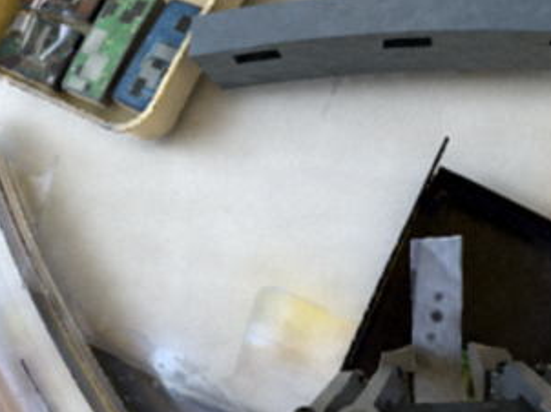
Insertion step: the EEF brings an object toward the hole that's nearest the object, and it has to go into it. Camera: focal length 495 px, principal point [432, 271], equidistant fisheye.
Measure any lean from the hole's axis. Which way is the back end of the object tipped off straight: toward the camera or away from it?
The back end is tipped away from the camera.

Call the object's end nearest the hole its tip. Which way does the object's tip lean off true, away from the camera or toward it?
Toward

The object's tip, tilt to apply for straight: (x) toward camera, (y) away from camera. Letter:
y

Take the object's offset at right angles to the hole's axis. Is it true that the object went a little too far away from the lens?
No

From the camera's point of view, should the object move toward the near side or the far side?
Toward the far side.

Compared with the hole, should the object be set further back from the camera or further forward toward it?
Further back

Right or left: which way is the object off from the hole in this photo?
It's off to the right.
